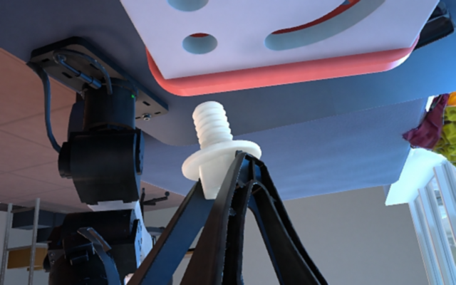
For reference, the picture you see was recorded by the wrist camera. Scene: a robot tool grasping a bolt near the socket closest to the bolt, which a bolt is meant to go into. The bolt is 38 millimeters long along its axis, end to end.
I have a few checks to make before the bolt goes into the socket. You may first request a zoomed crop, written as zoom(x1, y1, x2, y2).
zoom(110, 10, 310, 210)
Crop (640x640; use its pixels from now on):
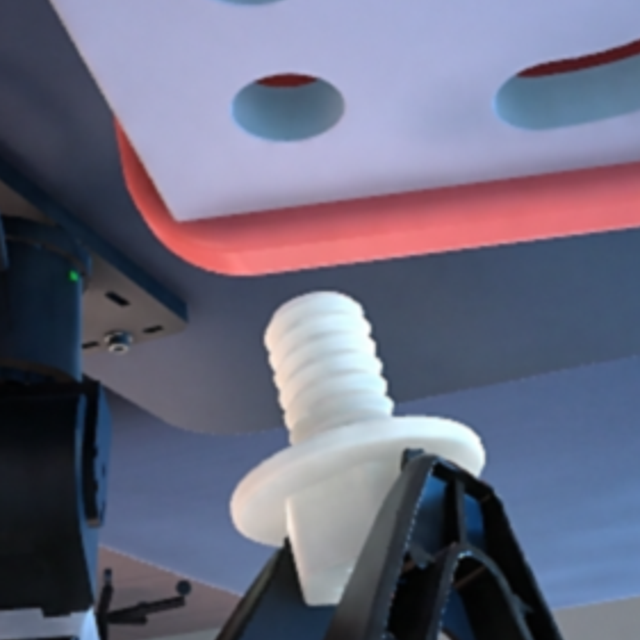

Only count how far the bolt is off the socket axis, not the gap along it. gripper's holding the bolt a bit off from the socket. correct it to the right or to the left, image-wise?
to the left

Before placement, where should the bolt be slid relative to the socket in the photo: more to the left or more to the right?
It should be slid more to the left.
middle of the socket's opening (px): (288, 109)
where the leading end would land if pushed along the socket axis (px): (299, 145)

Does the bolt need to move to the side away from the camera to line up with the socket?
No

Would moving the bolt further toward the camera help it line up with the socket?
Yes
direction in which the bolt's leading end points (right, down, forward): [-0.25, -0.88, 0.41]
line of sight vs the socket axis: 55°

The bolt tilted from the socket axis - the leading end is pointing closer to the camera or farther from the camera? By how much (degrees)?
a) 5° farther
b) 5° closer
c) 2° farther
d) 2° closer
a
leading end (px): (312, 313)
